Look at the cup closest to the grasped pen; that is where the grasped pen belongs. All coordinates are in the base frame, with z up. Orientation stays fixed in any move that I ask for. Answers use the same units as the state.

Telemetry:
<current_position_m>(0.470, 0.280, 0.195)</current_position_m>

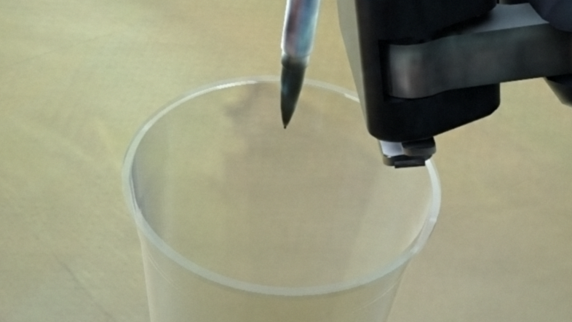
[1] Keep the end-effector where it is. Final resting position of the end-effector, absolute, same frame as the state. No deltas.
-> (0.470, 0.280, 0.195)

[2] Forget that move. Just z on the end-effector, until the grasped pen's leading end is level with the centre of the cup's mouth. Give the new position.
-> (0.470, 0.280, 0.191)
